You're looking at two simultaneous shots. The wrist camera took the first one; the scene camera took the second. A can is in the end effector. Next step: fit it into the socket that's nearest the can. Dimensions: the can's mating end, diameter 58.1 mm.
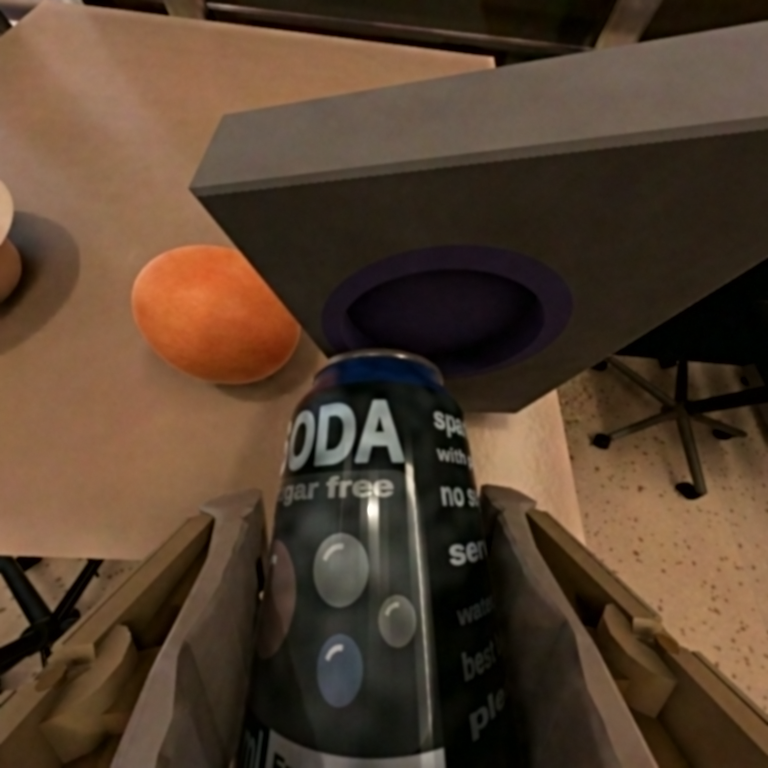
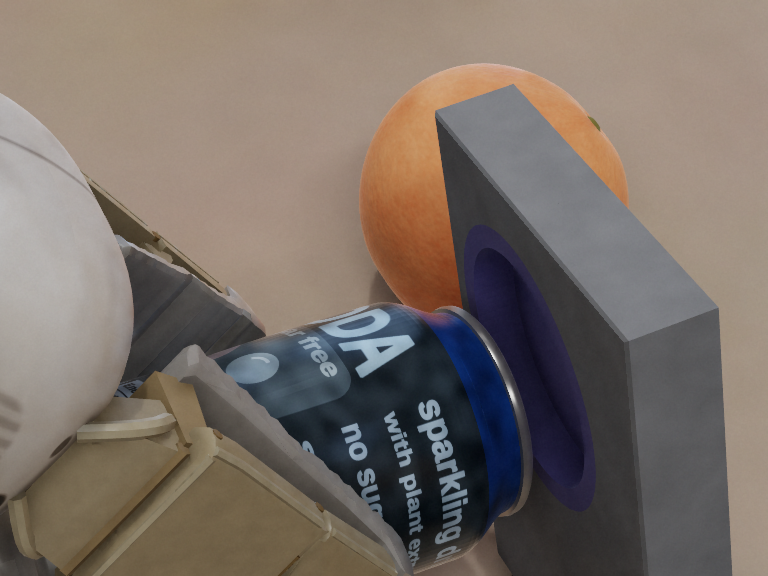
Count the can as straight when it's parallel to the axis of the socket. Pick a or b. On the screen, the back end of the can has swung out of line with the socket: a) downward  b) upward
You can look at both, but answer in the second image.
b
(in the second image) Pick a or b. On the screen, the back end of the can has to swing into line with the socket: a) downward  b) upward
a
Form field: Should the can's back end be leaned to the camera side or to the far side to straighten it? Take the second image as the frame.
The back end should be leaned 9.2° to the far side.
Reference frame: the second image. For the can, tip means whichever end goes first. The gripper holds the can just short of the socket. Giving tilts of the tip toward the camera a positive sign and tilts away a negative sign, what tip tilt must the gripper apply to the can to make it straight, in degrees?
+9.2°
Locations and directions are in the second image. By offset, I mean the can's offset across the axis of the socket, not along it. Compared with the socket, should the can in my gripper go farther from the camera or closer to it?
It should go closer to the camera.
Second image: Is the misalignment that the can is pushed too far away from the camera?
Yes
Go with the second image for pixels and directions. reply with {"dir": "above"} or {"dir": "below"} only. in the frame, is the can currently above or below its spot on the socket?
{"dir": "below"}
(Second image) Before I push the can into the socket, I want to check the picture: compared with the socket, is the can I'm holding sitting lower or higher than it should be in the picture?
lower
